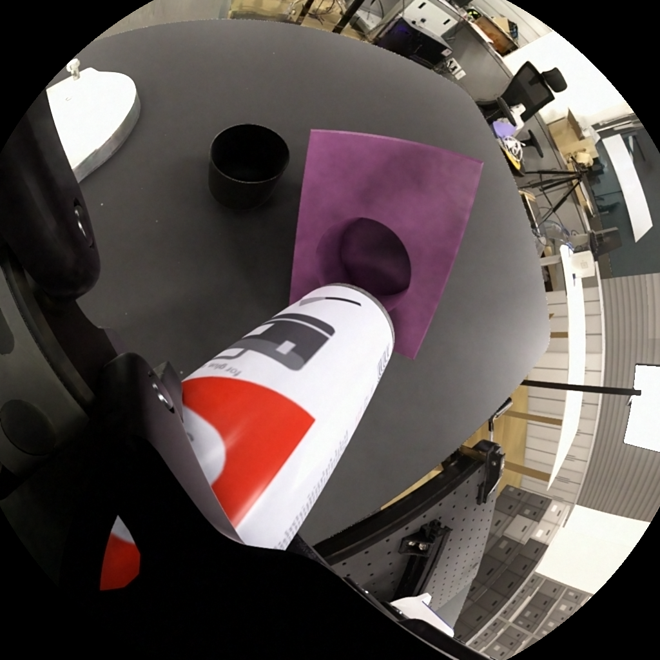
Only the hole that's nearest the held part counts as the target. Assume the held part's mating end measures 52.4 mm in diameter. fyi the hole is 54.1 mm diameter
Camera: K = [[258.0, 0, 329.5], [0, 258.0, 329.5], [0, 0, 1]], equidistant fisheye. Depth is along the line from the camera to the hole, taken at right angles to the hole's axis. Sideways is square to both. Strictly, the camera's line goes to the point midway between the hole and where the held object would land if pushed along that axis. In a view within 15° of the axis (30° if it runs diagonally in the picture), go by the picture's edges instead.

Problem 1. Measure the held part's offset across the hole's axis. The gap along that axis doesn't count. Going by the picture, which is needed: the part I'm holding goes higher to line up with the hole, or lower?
higher
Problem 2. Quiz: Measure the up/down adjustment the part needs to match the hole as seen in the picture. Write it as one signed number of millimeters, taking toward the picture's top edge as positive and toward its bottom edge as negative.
+19 mm
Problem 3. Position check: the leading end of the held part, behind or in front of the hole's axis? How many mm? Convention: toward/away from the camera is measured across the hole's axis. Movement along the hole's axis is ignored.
Behind, 21 mm
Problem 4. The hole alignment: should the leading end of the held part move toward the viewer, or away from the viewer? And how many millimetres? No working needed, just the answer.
Toward, 21 mm
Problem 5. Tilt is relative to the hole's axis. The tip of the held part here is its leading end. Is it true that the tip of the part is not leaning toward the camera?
Yes
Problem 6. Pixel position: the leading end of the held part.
[344, 332]
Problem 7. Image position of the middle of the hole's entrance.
[359, 269]
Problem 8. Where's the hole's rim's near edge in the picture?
[396, 234]
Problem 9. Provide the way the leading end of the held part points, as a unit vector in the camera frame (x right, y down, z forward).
[0.42, -0.43, 0.80]
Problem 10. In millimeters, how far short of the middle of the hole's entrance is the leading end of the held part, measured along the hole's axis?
18 mm
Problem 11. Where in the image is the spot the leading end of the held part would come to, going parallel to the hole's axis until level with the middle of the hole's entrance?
[358, 317]
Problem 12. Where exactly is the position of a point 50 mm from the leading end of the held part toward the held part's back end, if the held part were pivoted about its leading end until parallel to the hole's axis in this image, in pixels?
[286, 393]
